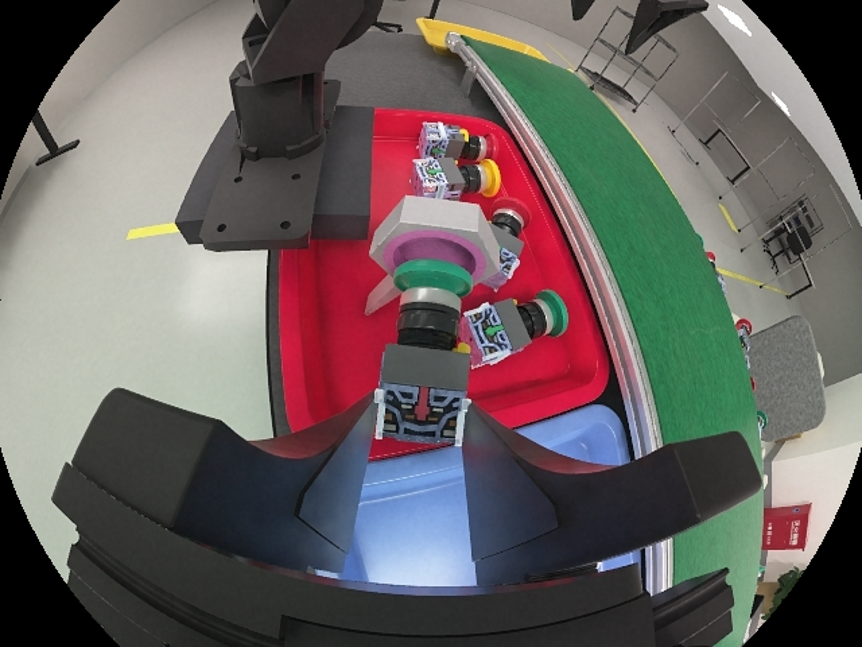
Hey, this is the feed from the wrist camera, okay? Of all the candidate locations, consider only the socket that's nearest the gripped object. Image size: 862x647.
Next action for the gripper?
Swing the gripped object's rear end 8° nearer to the camera, pivoting on its leading end. Move the gripped object 3.3 mm nearer to the camera. Then push it straight in.
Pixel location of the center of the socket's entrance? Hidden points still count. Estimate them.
[434, 263]
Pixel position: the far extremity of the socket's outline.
[431, 284]
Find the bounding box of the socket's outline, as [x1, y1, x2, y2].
[392, 237, 476, 284]
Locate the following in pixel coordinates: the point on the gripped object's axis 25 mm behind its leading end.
[428, 320]
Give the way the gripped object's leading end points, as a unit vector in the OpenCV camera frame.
[0.10, -0.96, 0.25]
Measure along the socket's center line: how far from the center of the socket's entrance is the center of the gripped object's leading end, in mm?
3.1 mm
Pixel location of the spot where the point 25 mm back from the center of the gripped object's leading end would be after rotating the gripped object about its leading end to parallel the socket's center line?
[428, 317]
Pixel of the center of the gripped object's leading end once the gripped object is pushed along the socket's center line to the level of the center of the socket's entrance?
[434, 267]
